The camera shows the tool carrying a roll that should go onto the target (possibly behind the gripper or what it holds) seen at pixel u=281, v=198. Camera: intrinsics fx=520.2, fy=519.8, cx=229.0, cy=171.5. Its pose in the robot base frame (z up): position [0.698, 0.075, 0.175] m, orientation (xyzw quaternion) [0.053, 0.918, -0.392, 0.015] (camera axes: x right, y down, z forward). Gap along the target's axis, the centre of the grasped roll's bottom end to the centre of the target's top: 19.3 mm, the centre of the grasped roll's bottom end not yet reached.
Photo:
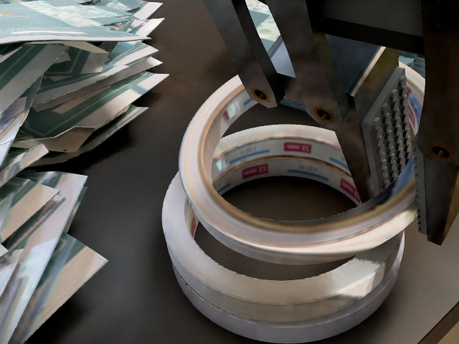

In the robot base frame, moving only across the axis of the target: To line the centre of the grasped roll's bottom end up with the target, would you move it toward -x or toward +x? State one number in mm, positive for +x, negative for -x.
10.9
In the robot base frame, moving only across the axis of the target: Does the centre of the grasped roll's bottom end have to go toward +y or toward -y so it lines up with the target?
+y
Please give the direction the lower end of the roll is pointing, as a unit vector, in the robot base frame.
[-0.18, -0.08, -0.98]
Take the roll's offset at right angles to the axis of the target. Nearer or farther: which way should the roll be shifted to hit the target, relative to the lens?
Nearer
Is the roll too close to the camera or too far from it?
Too far
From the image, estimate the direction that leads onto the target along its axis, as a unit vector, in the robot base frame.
[0.00, 0.00, -1.00]
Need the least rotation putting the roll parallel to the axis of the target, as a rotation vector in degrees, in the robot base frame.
[4, -10, 0]
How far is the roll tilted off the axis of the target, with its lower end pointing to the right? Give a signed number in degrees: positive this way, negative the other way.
9.2
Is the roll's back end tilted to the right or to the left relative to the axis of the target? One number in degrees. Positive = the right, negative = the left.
-9.2
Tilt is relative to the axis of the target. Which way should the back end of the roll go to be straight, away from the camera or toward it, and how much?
Away from the camera, 6.5 degrees.
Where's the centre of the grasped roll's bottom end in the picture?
[309, 153]
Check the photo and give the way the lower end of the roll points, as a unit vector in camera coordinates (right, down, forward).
[0.24, 0.63, 0.74]
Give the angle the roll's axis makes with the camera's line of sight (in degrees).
42.1°
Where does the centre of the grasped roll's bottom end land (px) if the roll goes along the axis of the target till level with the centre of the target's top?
[307, 189]
